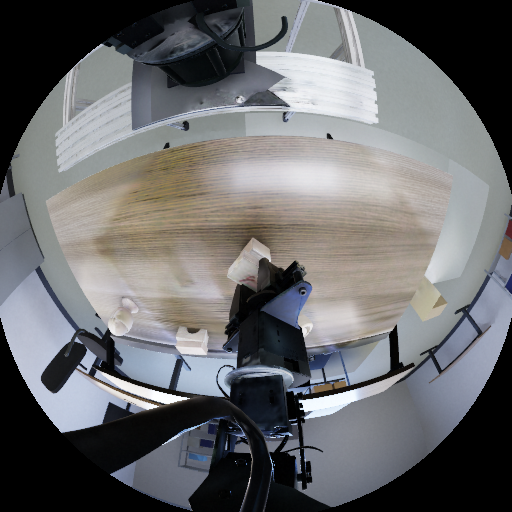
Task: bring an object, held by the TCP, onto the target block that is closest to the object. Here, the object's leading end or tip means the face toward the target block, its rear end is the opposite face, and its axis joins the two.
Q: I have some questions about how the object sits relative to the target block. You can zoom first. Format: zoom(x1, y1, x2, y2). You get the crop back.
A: zoom(210, 220, 310, 320)
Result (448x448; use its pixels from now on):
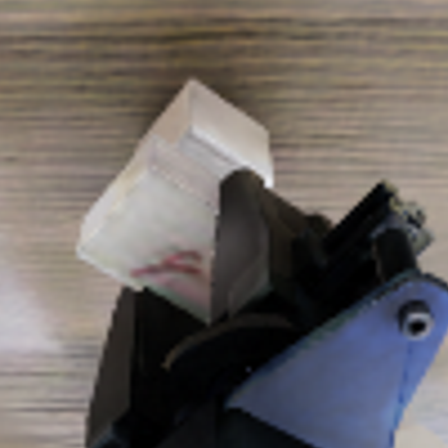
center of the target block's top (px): (200, 191)
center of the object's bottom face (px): (219, 241)
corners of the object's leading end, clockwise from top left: (153, 132), (349, 262), (274, 332), (82, 218)
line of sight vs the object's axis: 35.2°
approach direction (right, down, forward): [0.01, -0.51, 0.86]
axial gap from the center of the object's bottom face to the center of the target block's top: 25.1 mm
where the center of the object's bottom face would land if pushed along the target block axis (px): (218, 185)
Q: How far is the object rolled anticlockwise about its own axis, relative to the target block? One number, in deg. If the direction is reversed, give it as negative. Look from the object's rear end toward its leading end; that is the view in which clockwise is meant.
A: -0.5
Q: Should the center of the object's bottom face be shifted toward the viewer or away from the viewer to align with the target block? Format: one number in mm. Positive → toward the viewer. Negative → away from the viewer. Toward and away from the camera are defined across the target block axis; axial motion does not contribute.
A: -2.0
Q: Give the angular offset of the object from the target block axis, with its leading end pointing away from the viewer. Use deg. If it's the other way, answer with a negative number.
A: 1.4
